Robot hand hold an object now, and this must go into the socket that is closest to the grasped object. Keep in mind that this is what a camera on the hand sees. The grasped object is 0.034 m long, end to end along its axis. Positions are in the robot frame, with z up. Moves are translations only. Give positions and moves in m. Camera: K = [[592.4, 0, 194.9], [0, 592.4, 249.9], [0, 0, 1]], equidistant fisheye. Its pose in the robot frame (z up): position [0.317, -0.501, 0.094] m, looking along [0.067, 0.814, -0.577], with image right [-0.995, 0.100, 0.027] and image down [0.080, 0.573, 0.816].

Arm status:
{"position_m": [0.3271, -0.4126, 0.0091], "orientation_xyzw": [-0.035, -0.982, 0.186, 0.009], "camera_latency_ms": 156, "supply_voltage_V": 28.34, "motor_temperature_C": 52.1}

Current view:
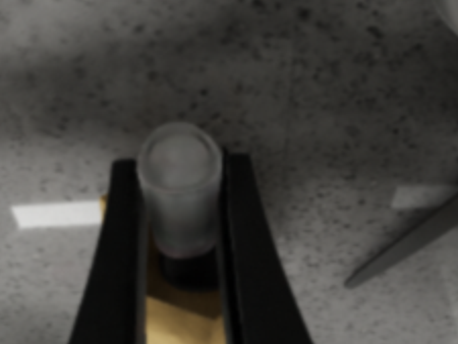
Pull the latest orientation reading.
[-0.035, -0.982, 0.186, 0.009]
